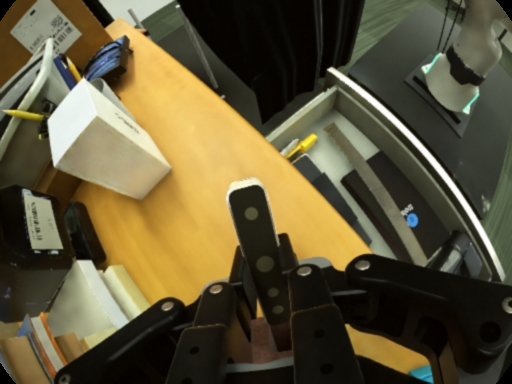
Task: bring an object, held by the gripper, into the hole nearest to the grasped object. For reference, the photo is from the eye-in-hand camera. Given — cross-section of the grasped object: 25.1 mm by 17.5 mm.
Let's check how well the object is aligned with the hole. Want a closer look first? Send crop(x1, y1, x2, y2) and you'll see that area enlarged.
crop(120, 134, 370, 384)
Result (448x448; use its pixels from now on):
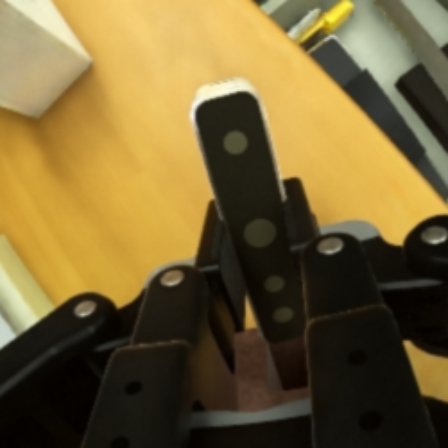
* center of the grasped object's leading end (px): [284, 317]
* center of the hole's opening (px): [293, 360]
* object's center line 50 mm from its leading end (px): [248, 191]
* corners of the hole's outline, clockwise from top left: [266, 339], [315, 330], [324, 383], [267, 393]
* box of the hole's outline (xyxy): [266, 330, 324, 393]
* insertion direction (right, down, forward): [0.24, 0.95, 0.19]
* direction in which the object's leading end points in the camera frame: [0.24, 0.95, 0.19]
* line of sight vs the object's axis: 47°
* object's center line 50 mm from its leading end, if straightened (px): [250, 191]
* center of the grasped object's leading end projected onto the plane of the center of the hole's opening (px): [291, 343]
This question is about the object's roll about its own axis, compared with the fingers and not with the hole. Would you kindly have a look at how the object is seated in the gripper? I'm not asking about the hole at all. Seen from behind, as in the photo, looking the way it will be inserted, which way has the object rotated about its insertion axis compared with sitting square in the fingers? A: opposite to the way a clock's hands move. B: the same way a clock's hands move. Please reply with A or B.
A
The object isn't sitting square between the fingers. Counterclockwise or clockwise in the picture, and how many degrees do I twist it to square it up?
Clockwise, 6°
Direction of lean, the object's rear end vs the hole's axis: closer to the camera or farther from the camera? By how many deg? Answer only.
0°
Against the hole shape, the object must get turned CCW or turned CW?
CW
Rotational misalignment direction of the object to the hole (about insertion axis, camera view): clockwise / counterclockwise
counterclockwise
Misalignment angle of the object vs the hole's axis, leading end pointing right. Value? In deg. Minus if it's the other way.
+1
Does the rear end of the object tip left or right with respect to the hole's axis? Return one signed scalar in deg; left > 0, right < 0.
+1
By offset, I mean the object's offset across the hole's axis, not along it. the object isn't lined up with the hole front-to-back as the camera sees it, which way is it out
back, away from the camera
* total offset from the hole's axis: 8.4 mm
